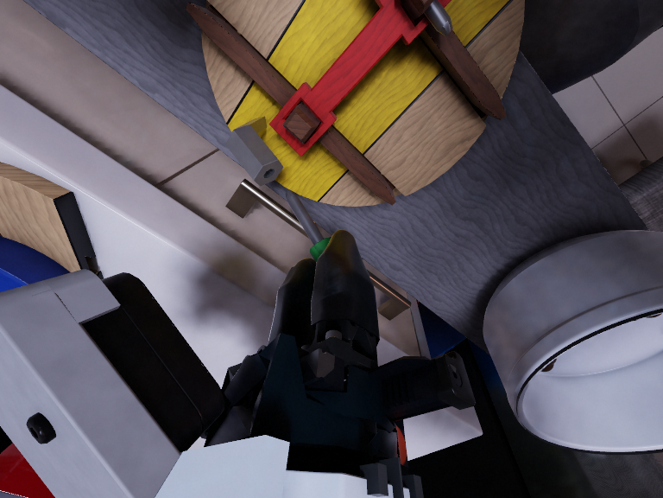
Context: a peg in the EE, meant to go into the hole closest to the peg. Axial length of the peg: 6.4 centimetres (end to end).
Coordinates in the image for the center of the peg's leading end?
[287, 192]
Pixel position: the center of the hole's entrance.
[269, 173]
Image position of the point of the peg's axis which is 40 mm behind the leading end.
[321, 246]
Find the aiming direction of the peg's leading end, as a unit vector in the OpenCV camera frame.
[-0.53, -0.83, 0.18]
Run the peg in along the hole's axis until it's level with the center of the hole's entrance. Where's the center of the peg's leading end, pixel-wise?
[271, 172]
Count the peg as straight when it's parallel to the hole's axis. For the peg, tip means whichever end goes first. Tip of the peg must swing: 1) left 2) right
1
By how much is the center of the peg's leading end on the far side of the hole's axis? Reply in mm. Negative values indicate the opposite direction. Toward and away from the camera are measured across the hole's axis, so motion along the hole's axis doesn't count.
+0.4
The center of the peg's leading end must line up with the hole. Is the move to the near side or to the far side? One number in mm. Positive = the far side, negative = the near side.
-0.4
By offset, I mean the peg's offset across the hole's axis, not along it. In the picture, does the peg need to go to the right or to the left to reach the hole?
It needs to go to the left.
